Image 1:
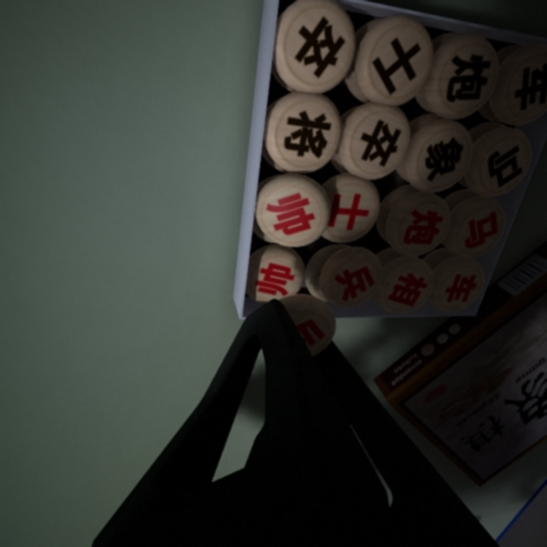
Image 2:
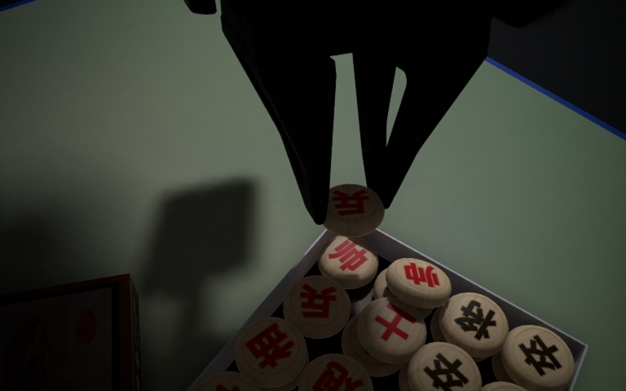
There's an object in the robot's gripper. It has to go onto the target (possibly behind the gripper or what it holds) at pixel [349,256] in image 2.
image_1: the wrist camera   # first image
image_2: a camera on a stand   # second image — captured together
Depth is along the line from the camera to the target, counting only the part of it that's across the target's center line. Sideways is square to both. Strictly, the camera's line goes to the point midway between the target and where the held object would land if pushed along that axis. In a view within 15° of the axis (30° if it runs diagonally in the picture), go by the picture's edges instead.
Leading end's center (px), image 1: [295, 320]
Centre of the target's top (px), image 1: [275, 279]
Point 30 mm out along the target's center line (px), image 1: [296, 319]
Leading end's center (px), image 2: [350, 217]
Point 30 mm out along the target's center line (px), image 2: [357, 213]
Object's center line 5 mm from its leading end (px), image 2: [350, 207]
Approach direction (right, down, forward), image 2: [-0.05, 0.65, 0.76]
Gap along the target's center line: 27 mm
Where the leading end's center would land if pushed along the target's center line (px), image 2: [343, 255]
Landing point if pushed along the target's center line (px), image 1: [277, 284]
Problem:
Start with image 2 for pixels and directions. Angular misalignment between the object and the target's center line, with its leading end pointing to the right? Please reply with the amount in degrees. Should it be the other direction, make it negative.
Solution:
5
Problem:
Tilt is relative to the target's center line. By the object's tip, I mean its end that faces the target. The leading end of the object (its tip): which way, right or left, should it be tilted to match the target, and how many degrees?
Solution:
Left, 5°
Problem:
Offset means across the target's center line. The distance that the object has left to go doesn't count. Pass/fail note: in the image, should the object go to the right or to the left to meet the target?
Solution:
To the right
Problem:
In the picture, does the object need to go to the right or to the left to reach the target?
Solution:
It needs to go to the right.
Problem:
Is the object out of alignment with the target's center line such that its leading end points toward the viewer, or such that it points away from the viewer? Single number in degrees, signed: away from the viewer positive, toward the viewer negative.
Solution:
-8
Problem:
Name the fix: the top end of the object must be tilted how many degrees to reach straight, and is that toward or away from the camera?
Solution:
8 degrees toward the camera
